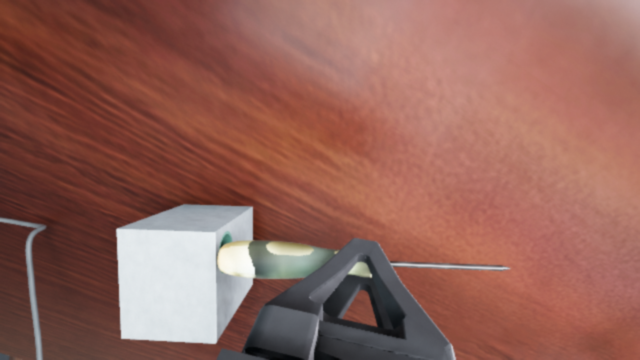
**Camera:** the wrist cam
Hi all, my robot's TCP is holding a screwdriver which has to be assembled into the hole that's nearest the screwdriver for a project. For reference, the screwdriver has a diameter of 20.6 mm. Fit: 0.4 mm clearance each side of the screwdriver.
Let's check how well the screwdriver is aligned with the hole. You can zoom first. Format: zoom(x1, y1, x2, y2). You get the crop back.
zoom(130, 130, 330, 330)
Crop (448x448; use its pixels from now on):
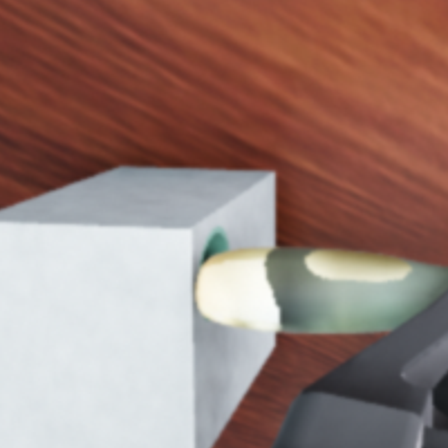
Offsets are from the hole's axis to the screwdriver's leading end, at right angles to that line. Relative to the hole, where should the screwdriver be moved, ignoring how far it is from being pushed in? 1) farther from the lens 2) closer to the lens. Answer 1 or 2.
1
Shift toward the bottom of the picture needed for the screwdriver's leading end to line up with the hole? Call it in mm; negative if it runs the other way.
-3
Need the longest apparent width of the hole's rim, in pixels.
82 px
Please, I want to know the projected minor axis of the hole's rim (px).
26 px
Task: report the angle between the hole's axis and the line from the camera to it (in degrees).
71°
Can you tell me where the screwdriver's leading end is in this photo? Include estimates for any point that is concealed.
[200, 286]
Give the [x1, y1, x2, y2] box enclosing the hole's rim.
[200, 232, 228, 314]
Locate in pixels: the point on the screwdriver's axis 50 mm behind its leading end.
[400, 292]
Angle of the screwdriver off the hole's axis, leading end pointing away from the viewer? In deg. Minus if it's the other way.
-1
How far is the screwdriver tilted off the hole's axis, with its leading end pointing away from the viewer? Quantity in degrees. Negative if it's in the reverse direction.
-1
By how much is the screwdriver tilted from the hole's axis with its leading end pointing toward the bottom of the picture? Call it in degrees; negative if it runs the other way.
0
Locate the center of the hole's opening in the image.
[214, 273]
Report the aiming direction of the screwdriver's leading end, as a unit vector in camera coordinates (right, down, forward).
[-1.00, -0.02, 0.04]
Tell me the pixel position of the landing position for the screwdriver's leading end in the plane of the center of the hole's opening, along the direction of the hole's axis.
[196, 285]
